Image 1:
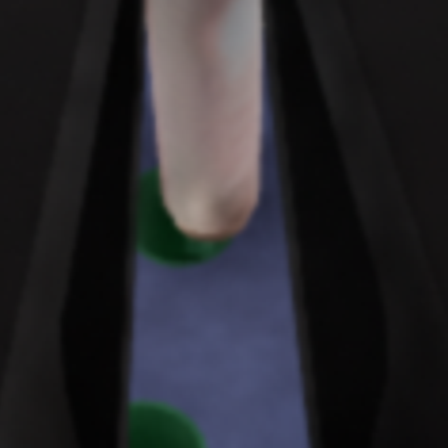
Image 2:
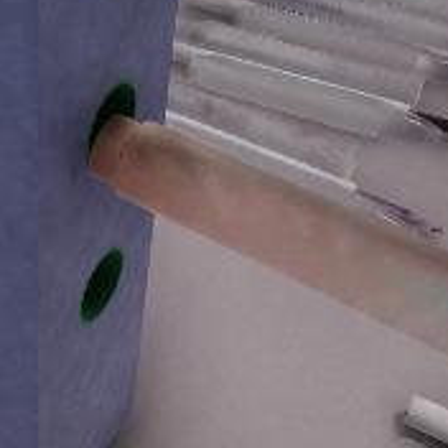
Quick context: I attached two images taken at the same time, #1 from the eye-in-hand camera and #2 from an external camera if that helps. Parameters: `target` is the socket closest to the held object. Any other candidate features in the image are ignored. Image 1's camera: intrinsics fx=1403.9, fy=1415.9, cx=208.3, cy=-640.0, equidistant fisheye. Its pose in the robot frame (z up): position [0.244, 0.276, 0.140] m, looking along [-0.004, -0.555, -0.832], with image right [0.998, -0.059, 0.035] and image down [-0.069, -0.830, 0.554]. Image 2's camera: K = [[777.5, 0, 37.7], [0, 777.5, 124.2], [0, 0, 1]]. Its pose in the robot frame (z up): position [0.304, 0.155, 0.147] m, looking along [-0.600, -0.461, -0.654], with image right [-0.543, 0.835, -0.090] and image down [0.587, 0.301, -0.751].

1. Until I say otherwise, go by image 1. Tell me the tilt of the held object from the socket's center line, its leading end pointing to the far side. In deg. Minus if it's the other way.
-4.2
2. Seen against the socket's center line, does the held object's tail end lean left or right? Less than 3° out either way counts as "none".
none
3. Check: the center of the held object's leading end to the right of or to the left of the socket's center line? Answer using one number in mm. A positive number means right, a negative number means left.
+3.6
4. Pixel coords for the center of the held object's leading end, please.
[211, 208]
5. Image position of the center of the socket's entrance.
[180, 213]
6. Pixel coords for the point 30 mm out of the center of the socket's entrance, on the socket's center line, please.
[170, 106]
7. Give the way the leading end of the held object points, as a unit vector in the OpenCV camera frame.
[0.02, 0.87, 0.49]
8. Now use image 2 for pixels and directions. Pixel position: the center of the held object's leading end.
[106, 145]
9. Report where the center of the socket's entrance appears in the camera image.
[112, 126]
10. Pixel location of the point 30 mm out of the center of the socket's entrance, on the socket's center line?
[325, 207]
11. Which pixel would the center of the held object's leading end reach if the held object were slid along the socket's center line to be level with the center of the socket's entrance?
[99, 142]
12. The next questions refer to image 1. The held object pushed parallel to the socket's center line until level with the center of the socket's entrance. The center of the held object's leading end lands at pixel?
[211, 211]
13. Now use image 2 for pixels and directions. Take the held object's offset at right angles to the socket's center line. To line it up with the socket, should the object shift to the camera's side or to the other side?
the other side
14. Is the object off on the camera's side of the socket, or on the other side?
the camera's side
